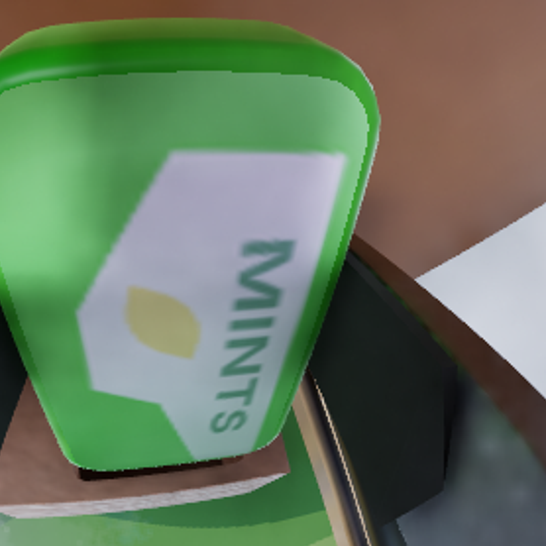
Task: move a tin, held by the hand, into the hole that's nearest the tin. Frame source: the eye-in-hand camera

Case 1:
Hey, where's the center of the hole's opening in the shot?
(156, 435)
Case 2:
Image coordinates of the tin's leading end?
(169, 429)
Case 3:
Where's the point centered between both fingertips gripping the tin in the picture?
(167, 295)
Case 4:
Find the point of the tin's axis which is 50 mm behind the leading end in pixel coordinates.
(167, 275)
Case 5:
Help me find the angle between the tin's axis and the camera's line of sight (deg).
29°
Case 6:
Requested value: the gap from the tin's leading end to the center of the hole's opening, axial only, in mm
23.6 mm
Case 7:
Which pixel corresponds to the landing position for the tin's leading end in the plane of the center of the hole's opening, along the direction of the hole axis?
(159, 450)
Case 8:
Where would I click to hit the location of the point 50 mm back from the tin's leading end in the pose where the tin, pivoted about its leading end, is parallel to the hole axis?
(210, 336)
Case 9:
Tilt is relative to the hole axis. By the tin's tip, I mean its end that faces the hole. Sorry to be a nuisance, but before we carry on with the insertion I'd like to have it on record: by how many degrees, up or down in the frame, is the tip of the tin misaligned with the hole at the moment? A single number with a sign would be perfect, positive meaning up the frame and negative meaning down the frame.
-13°
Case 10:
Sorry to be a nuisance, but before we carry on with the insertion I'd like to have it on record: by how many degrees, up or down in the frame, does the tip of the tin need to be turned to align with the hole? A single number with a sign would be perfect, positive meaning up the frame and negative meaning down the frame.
+13°
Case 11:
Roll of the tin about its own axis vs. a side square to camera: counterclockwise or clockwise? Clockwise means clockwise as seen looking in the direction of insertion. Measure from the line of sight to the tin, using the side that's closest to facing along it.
Counterclockwise
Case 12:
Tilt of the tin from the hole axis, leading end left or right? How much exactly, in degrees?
Right, 7°
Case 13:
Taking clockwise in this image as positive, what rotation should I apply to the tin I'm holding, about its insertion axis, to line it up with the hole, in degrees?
-2°
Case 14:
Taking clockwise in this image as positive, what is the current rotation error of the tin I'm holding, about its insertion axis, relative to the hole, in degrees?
+2°
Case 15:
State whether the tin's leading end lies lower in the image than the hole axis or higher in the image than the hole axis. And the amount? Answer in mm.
Lower, 4.7 mm
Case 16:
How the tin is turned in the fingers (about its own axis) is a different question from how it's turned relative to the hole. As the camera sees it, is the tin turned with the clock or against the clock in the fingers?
against
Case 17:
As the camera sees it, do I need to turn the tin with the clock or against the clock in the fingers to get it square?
with
